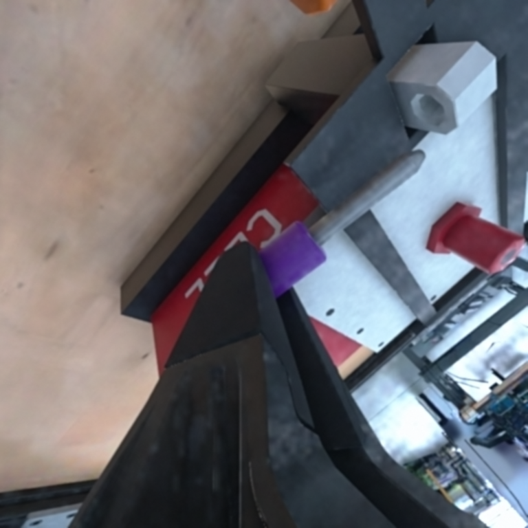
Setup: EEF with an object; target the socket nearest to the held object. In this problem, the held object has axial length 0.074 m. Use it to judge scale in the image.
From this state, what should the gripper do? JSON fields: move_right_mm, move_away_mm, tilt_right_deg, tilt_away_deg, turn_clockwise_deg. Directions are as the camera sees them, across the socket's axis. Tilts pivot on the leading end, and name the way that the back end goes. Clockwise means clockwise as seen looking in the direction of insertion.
{"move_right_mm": -6.6, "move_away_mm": 5.3, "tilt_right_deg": 8, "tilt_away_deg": -5, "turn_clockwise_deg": 0}
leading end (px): [422, 152]
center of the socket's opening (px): [428, 110]
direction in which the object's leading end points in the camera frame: [0.75, -0.60, -0.29]
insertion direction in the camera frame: [0.67, -0.72, -0.19]
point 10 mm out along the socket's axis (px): [399, 140]
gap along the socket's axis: 10.9 mm
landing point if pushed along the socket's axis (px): [458, 116]
